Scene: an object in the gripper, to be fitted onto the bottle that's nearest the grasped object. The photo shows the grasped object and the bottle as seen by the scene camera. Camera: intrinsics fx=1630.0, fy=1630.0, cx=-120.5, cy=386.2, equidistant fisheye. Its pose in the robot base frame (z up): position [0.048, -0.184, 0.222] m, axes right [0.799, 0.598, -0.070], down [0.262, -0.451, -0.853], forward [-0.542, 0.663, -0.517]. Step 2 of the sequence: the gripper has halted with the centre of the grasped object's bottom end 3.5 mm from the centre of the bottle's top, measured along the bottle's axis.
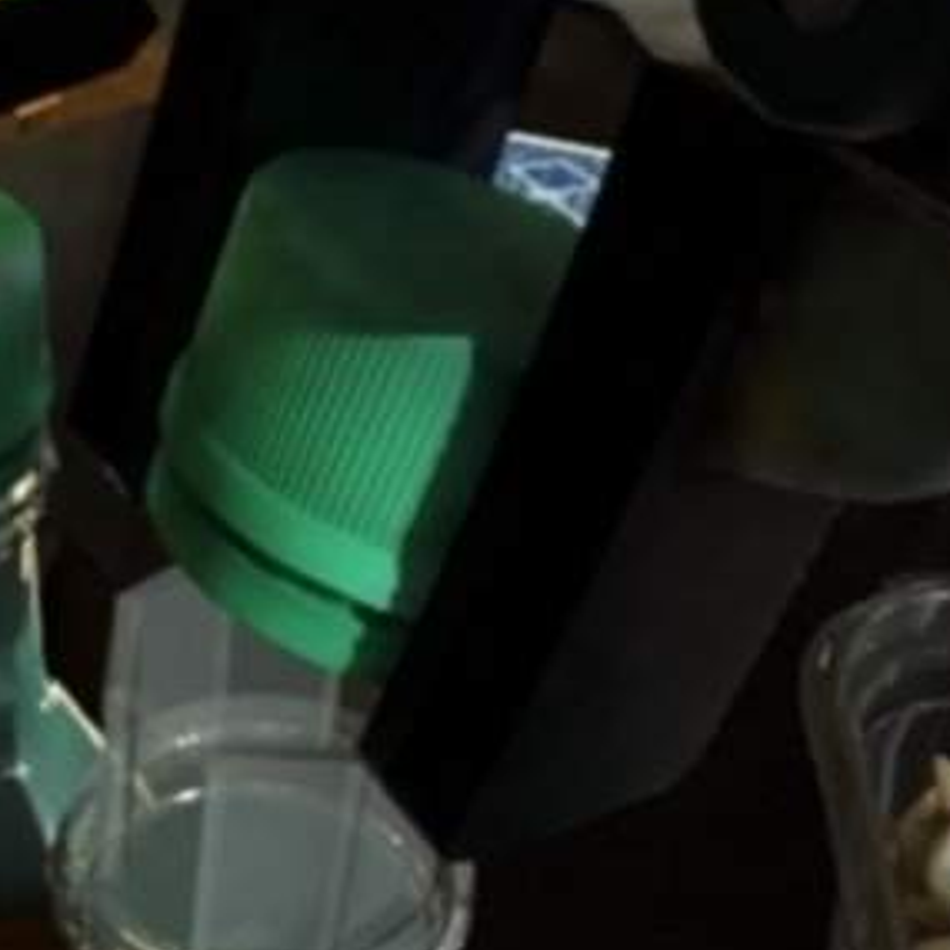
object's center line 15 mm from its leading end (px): [459, 313]
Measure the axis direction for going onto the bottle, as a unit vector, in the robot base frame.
[0.00, 0.00, -1.00]
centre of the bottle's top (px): [289, 651]
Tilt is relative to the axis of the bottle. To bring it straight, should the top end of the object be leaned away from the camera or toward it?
Lean it 6.4 degrees toward the camera.
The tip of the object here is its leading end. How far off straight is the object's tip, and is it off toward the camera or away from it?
6.4°, toward the camera
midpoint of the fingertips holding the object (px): [355, 610]
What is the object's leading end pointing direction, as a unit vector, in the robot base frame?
[-0.21, -0.19, -0.96]
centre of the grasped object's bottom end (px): [359, 551]
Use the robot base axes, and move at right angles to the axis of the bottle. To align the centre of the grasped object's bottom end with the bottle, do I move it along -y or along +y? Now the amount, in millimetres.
-y, 6 mm
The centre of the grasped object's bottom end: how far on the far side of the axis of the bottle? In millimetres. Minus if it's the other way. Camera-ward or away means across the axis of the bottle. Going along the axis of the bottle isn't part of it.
+5
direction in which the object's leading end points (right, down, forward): [-0.21, 0.85, 0.48]
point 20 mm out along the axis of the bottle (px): [318, 327]
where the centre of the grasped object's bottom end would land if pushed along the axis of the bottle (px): [353, 600]
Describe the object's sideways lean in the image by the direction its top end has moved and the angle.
Right, 15.0°
